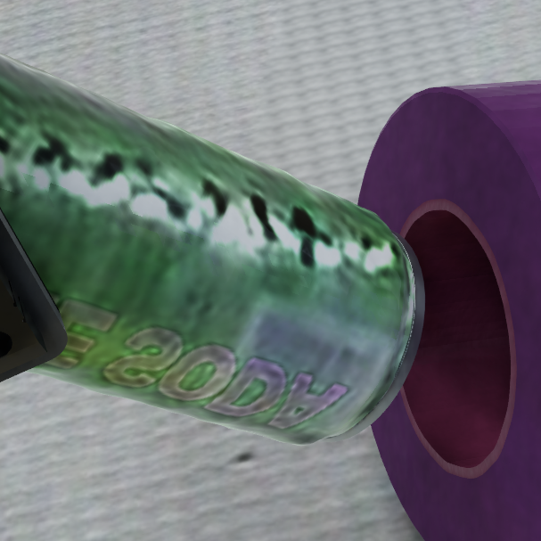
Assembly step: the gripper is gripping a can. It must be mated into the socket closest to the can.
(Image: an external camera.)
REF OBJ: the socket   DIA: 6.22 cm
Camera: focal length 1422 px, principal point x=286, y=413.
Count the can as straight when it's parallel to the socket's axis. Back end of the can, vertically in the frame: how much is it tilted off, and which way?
21°, up
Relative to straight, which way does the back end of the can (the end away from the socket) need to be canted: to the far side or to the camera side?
Far side
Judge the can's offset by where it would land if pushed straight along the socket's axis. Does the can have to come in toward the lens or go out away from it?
out
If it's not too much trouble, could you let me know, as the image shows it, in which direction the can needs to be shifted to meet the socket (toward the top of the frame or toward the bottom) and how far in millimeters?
Toward the bottom of the frame, 4.6 mm
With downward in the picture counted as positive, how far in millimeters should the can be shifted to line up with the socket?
+4.6 mm
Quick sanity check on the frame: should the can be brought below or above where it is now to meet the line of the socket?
Below
